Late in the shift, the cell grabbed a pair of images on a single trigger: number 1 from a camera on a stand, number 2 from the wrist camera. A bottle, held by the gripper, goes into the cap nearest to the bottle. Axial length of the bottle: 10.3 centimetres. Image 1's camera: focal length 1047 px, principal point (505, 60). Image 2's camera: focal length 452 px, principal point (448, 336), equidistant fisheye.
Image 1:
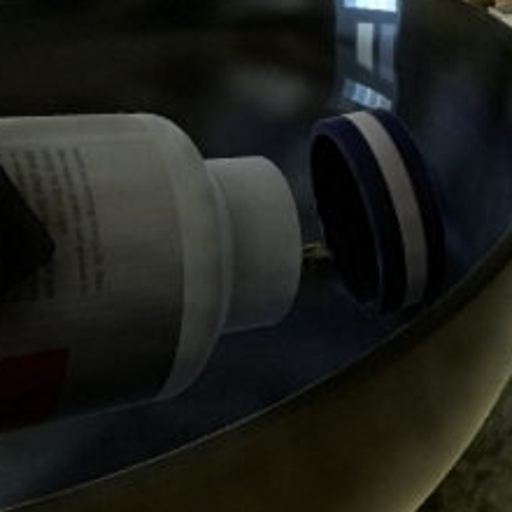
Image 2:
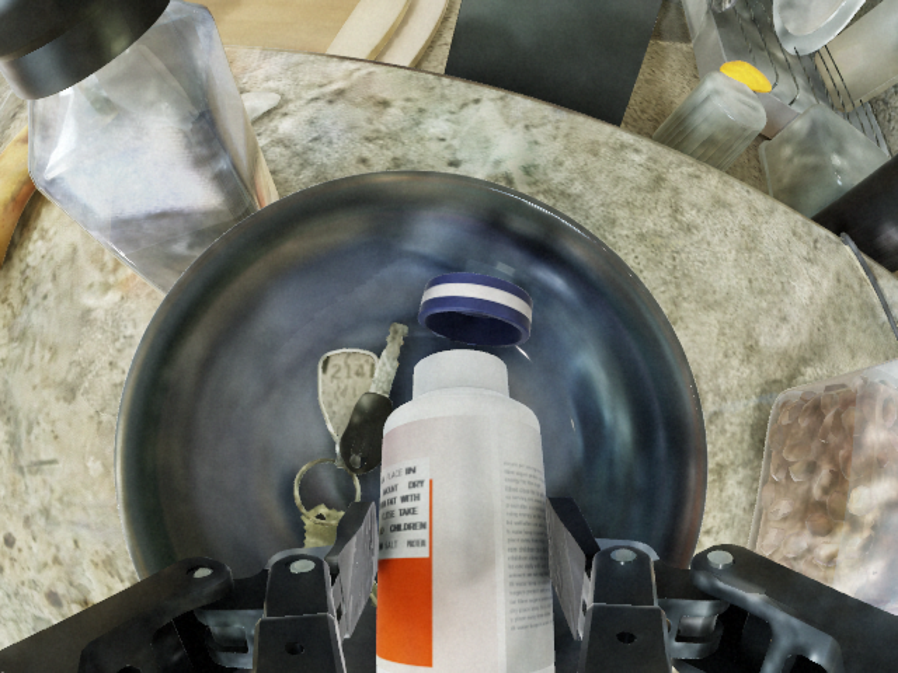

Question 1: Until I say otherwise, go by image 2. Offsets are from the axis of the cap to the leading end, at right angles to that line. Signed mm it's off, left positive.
1.8 mm
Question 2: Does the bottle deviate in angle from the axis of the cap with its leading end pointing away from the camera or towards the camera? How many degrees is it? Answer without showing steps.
away, 16°
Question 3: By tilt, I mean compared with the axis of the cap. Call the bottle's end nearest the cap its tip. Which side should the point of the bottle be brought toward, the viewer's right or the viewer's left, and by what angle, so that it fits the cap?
The viewer's right, 10°
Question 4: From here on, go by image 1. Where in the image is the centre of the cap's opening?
(343, 220)
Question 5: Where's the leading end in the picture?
(260, 240)
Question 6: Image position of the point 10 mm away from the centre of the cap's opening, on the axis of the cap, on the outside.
(293, 235)
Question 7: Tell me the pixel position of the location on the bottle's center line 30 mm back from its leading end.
(99, 260)
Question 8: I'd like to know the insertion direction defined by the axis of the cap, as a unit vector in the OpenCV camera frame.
[0.87, -0.23, 0.43]
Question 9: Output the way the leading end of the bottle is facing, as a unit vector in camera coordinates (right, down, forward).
[0.77, -0.01, 0.64]
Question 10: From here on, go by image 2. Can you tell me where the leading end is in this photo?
(460, 373)
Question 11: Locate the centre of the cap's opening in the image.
(473, 330)
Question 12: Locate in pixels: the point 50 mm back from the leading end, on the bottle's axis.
(463, 520)
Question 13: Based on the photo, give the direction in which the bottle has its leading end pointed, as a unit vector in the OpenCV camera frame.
[-0.01, -0.85, 0.53]
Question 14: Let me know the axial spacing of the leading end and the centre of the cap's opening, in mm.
15.9 mm
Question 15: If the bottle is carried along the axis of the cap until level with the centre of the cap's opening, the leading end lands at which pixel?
(468, 328)
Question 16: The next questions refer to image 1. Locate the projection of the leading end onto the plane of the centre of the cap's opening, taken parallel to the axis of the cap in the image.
(339, 215)
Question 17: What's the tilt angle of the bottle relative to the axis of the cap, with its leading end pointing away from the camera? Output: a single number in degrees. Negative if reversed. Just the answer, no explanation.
16
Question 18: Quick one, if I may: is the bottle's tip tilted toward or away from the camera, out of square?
Away
